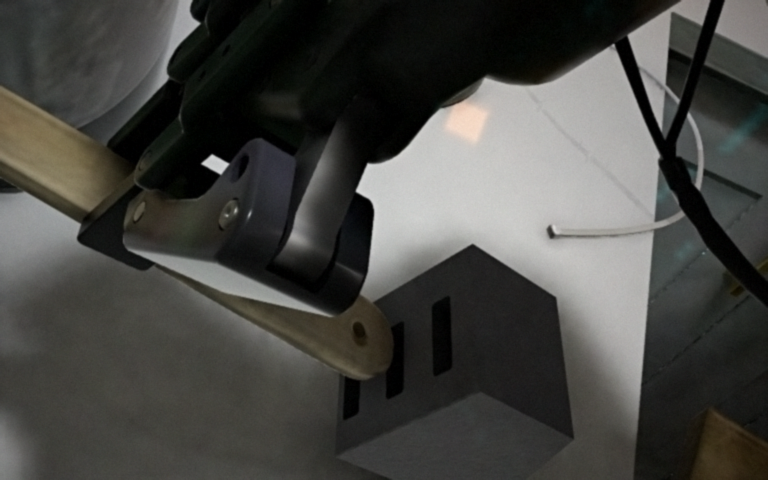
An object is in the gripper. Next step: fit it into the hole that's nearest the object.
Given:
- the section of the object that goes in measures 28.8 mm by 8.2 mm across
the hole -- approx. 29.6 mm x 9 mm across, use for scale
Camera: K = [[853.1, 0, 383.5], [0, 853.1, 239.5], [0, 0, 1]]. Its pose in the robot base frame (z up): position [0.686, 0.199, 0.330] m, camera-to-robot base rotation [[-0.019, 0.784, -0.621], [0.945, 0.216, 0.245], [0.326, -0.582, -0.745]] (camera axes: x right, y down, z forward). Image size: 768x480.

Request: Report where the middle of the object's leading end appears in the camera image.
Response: (386, 354)
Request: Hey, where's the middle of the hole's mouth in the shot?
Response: (395, 359)
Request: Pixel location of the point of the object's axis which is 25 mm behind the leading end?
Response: (336, 325)
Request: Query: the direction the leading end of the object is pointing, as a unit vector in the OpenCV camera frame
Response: [0.68, 0.46, 0.57]
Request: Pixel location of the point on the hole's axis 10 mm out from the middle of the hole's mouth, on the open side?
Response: (374, 349)
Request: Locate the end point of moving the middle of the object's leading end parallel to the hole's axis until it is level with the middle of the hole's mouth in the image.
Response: (395, 358)
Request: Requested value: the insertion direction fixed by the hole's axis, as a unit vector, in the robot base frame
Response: [0.00, 0.91, -0.41]
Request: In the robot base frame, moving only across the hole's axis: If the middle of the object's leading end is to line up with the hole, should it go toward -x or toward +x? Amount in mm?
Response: 0.1 mm +x
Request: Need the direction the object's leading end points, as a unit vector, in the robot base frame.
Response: [-0.01, 0.88, -0.48]
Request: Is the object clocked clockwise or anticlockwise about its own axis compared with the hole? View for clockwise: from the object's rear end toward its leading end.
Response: clockwise
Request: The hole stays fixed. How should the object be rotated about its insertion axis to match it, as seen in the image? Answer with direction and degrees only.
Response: counterclockwise 4 degrees
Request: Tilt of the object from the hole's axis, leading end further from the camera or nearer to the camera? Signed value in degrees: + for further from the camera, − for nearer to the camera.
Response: 4
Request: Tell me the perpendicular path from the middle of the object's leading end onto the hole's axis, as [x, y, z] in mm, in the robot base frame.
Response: [0.1, -0.2, -0.4]
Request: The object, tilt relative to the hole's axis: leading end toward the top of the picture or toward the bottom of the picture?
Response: down
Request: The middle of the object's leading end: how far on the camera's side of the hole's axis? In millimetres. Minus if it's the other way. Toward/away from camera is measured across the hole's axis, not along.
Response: 0.2
